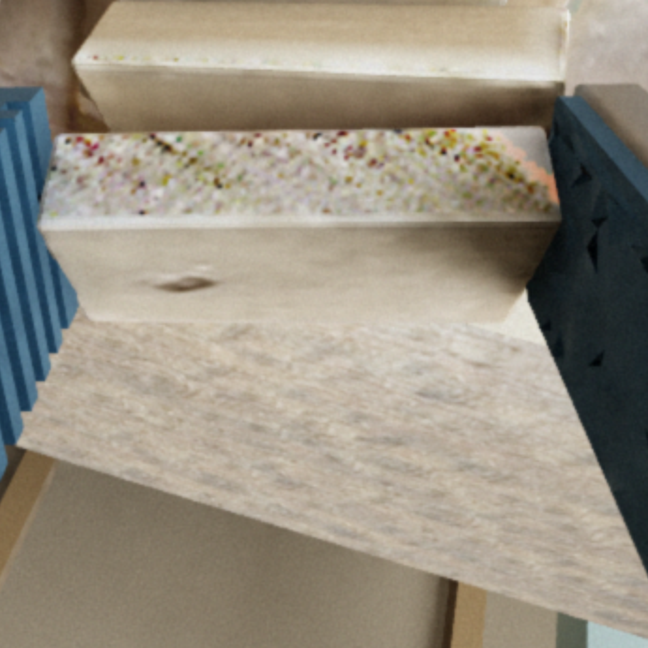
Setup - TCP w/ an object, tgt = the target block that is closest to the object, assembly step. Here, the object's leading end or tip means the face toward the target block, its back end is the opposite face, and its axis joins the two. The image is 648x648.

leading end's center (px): [293, 190]
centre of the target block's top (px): [310, 148]
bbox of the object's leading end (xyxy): [39, 123, 546, 242]
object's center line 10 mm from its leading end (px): [291, 276]
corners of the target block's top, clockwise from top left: [68, 62], [567, 70], [553, 233], [135, 202]
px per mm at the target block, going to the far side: 6.1
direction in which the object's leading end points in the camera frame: [0.02, -0.86, 0.50]
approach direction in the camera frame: [0.25, -0.73, 0.64]
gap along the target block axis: 7.5 mm
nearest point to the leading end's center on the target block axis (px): [294, 196]
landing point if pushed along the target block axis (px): [310, 142]
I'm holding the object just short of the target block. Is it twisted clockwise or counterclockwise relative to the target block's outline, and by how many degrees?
Clockwise, 9.9 degrees.
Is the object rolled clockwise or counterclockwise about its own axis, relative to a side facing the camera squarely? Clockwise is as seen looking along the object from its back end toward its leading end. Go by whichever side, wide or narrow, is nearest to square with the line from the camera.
counterclockwise
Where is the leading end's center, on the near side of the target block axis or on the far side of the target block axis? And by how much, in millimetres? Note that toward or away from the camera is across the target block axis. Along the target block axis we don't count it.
1.0 mm to the near side
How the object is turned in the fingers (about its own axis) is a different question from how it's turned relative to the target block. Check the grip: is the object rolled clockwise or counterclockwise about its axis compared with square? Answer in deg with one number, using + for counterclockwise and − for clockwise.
1.0
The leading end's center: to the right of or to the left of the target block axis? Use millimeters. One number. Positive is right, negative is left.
-0.3
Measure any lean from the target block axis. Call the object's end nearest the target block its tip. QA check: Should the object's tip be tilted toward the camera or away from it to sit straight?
The tip should be tilted 7.8° away from the camera.
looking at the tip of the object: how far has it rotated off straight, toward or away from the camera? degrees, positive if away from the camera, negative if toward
-7.8°
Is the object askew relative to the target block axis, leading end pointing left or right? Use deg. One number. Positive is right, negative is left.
-15.1
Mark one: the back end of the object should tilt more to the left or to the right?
left
